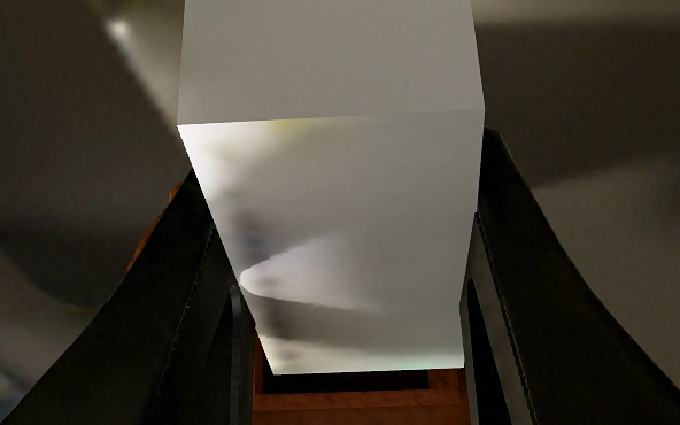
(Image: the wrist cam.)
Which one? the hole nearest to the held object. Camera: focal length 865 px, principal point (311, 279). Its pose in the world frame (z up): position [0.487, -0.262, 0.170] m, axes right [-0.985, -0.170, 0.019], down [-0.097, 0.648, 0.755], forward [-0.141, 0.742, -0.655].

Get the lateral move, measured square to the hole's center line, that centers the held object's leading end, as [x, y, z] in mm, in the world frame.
[3.6, 0.7, -0.4]

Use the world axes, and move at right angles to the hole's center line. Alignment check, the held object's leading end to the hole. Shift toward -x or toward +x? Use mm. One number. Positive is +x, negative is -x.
4

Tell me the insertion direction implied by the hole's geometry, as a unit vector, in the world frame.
[-0.21, 0.93, -0.29]

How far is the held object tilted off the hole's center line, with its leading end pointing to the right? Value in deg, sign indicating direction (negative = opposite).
1

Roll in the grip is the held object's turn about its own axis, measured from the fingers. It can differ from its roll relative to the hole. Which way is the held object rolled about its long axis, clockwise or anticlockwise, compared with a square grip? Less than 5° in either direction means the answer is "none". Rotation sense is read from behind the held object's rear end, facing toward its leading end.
none

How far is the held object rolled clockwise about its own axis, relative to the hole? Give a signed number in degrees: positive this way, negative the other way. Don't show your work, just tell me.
0

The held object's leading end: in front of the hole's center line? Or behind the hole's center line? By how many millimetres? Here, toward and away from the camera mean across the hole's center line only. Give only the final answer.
0 mm

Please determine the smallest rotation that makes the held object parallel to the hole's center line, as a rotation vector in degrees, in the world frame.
[-3, -1, -1]

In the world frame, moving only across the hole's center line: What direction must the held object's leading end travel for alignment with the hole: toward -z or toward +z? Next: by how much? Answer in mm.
0 mm

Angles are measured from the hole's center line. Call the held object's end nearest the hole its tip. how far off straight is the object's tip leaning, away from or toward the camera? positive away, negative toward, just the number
-3°

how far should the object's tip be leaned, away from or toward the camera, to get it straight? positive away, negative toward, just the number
+3°

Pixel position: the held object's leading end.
(364, 303)

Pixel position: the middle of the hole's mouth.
(343, 324)

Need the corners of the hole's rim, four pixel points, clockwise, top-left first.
(255, 265), (427, 258), (437, 388), (254, 394)

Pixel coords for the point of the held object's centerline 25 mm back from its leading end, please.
(363, 227)

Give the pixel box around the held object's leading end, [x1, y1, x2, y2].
[273, 235, 463, 374]

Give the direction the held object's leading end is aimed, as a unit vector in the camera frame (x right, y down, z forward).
[0.06, 0.45, 0.89]

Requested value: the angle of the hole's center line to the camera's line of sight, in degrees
21

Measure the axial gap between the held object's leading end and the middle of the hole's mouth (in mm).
11

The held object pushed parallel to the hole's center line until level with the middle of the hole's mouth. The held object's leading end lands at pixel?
(364, 326)

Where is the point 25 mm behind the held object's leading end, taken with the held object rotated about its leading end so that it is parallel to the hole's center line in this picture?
(366, 235)

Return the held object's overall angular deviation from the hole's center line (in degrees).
3
